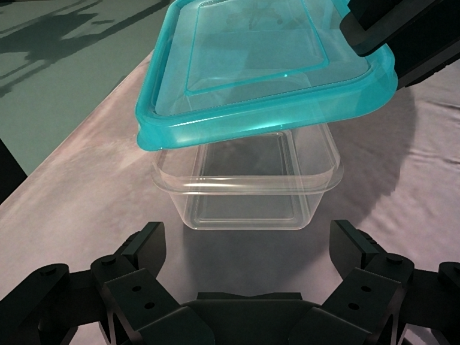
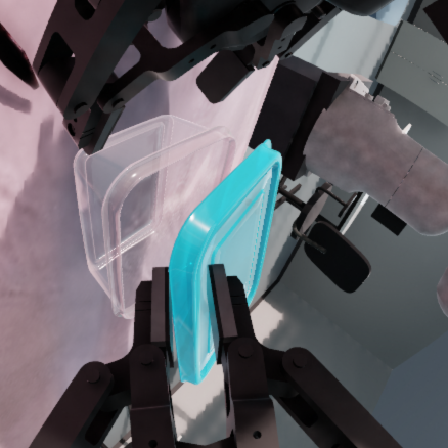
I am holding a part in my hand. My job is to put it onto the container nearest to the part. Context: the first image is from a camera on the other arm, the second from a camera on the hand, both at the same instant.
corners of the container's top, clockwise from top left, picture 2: (115, 190), (242, 128), (206, 259), (124, 327)
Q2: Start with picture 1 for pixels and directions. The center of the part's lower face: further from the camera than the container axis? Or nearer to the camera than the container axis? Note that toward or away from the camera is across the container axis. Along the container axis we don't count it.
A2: nearer
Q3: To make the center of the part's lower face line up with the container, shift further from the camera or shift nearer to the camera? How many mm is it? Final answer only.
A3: 4.3 mm further
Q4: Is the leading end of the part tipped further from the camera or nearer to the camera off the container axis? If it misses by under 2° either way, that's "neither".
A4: further
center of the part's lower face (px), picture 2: (223, 273)
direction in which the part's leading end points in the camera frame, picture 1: [0.23, 0.61, 0.76]
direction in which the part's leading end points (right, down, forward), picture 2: [-0.88, -0.38, 0.27]
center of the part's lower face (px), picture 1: (250, 42)
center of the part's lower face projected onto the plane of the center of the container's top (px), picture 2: (172, 234)
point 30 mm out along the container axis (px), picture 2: (209, 261)
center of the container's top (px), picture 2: (176, 235)
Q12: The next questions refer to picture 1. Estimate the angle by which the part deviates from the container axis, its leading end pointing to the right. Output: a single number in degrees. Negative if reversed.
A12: +10.4
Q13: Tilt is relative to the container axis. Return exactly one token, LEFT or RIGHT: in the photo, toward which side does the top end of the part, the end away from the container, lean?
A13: LEFT
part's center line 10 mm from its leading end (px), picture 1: (247, 23)
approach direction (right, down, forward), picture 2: [-0.76, -0.60, 0.25]
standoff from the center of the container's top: 43.1 mm
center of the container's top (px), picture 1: (244, 109)
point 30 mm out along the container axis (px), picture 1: (244, 63)
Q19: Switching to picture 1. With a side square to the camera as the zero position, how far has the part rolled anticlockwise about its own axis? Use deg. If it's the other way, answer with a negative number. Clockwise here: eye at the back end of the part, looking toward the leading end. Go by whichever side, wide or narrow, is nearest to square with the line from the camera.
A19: -2.2
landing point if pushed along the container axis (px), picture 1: (250, 112)
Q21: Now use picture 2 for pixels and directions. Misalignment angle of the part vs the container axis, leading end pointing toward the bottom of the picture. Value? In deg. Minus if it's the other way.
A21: +14.2
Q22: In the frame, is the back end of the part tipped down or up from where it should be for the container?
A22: up
